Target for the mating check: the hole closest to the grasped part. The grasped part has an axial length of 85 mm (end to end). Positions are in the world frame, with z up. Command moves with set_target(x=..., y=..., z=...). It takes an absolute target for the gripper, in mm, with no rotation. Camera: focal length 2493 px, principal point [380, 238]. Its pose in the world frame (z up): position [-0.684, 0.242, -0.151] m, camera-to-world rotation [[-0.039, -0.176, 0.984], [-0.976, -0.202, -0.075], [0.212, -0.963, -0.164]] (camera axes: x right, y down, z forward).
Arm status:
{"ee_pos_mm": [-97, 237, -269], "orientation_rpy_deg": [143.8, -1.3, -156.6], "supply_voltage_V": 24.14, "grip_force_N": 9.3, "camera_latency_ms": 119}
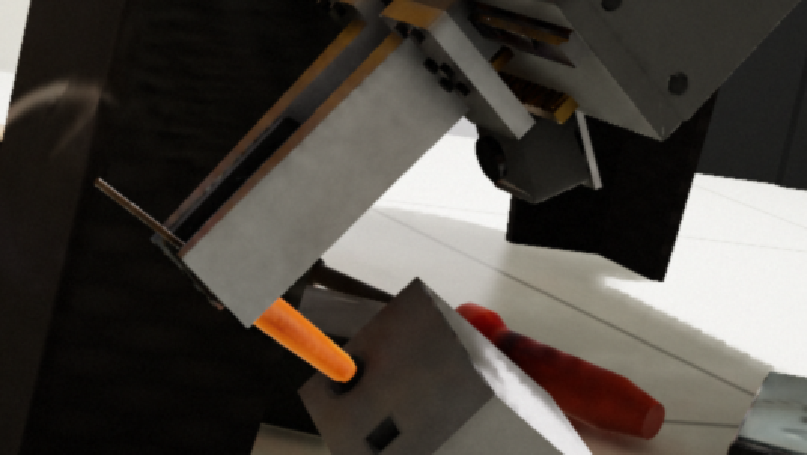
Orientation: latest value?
[143.8, -1.3, -156.6]
